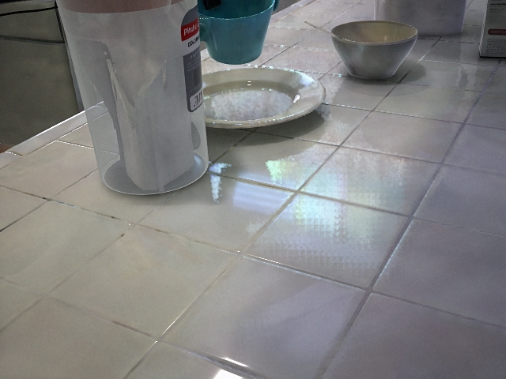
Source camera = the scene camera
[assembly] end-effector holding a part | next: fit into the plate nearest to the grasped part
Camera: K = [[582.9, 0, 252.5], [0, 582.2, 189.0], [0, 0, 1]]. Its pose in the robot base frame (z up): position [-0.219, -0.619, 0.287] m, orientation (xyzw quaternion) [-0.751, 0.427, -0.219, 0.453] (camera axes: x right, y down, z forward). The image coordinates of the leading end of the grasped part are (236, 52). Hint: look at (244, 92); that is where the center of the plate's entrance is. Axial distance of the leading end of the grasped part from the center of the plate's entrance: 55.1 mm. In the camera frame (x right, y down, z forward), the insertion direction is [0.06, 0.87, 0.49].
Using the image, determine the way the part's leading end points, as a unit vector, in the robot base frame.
[0.12, 0.12, -0.99]
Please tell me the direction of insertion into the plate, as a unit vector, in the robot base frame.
[0.00, 0.00, -1.00]
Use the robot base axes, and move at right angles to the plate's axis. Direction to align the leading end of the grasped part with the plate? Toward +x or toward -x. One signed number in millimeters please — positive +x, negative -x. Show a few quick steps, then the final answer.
Move to the right ≈ 6.6 mm, along [0.57, -0.82, 0.00]
Move further from the camera ≈ 7.7 mm, along [0.82, 0.57, 0.00]
x: 6.6 × 0.57 + 7.7 × 0.82 = 10.1 mm
Final answer: 10.1
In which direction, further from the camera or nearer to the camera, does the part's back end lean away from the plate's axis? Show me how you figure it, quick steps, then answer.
If it were straight, the part would be seen about 74° from end-on
It's seen about 64° from end-on
Its back end leans 74 - 64 = 10° nearer to the camera, so its leading end points further from the camera
Final answer: nearer
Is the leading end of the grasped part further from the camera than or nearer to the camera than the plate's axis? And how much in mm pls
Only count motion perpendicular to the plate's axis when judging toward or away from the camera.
Unclear from this view: probably between 13.0 mm nearer and 3.0 mm further. I'd look again from closer, or from another side.
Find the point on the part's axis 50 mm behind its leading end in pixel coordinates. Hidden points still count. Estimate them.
(234, 13)
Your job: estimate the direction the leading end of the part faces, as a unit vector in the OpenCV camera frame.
[0.02, 0.78, 0.63]
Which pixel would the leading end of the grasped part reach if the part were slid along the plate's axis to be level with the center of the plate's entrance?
(239, 95)
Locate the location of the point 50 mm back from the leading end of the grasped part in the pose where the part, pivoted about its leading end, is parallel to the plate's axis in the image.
(233, 11)
